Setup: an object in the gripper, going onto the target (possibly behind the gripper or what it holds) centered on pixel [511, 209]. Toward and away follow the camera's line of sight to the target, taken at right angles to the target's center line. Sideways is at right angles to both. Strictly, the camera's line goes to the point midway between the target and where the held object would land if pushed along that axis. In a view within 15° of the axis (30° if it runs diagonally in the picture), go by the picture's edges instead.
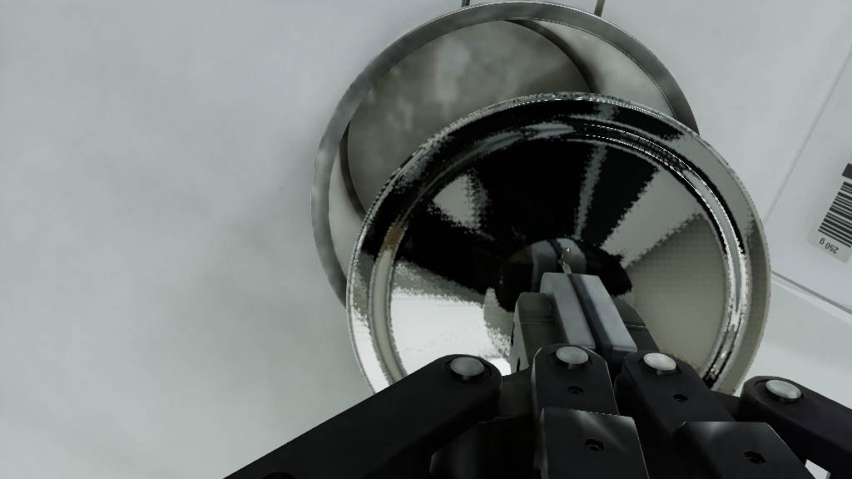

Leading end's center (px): [556, 304]
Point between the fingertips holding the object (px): [562, 311]
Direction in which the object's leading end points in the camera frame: [0.01, -0.29, 0.96]
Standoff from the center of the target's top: 10.5 mm
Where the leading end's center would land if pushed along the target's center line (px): [546, 287]

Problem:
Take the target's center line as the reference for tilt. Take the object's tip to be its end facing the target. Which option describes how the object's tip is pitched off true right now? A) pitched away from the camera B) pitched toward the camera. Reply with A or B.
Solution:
A

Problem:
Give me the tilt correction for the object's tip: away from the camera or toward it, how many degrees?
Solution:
Toward the camera, 4°

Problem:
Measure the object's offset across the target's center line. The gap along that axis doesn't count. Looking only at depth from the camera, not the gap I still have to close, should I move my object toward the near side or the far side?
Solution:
Toward the near side.

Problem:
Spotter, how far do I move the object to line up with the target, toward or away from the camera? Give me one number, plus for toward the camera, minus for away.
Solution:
+23.2 mm

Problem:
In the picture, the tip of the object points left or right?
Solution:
right

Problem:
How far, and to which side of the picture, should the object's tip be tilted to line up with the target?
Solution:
3° to the left
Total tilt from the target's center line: 5°
